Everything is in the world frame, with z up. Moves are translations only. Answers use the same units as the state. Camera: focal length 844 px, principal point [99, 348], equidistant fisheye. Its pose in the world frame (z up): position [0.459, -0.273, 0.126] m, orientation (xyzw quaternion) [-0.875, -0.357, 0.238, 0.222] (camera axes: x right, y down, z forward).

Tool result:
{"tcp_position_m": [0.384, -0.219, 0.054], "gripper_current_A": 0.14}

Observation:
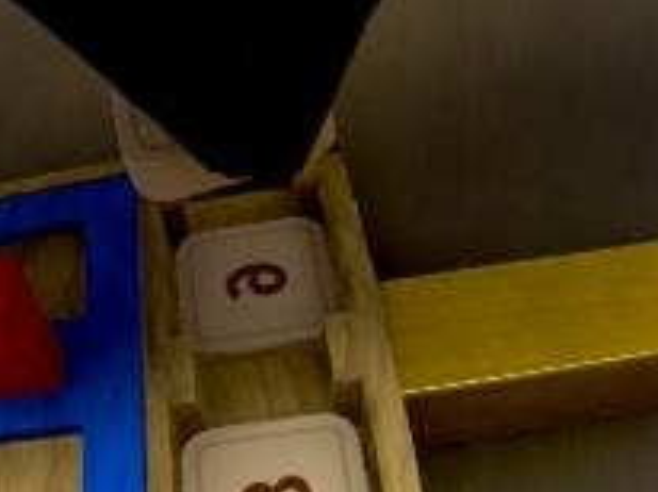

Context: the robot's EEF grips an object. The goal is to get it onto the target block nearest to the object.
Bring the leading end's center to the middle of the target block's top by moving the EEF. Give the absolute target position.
[0.384, -0.219, 0.016]
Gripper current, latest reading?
0.14 A
